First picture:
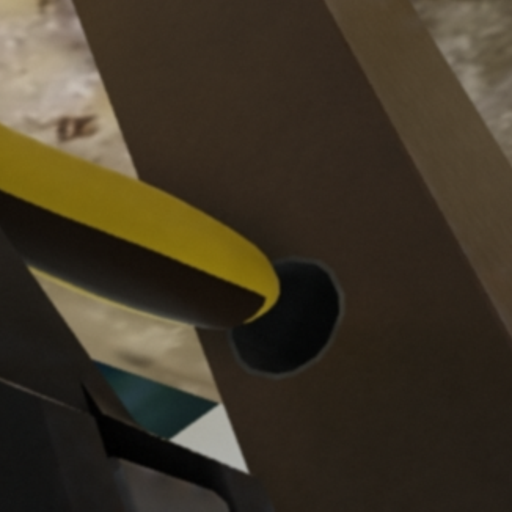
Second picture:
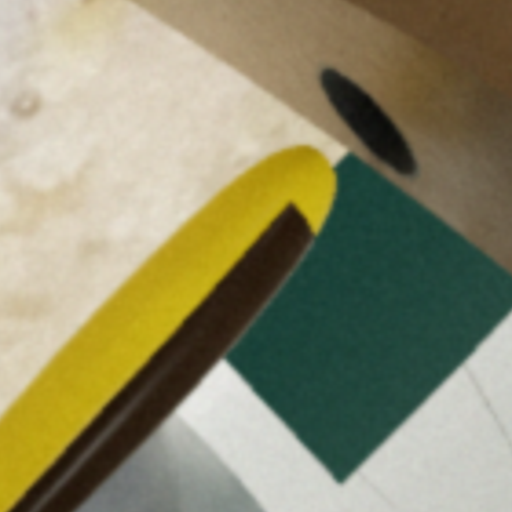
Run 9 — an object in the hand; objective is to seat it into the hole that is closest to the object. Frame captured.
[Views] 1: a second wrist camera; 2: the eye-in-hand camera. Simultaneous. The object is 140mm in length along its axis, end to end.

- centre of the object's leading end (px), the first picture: [257, 299]
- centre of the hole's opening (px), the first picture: [284, 316]
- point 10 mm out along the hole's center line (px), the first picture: [229, 289]
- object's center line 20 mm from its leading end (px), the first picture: [155, 256]
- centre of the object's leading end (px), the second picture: [322, 160]
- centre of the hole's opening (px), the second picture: [367, 122]
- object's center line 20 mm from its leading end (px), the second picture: [166, 328]
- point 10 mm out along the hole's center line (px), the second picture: [286, 199]
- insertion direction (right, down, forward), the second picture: [0.72, -0.68, -0.11]
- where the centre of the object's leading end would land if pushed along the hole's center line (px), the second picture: [365, 119]
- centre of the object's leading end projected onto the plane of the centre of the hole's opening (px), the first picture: [286, 314]
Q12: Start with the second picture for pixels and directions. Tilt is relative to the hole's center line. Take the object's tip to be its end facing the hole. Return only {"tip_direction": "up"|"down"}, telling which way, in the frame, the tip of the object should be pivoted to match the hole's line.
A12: {"tip_direction": "down"}
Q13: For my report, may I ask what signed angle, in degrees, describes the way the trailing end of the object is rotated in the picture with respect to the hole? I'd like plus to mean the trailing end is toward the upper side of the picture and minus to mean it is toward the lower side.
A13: -4°
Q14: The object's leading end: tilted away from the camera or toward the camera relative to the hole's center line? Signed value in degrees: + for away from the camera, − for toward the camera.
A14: 7
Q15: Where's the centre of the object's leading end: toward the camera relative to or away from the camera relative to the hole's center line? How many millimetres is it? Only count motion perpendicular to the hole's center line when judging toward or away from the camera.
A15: 0.2 mm toward
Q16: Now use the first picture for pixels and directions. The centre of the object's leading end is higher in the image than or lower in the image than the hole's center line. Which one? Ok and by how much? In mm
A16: 0.4 mm higher
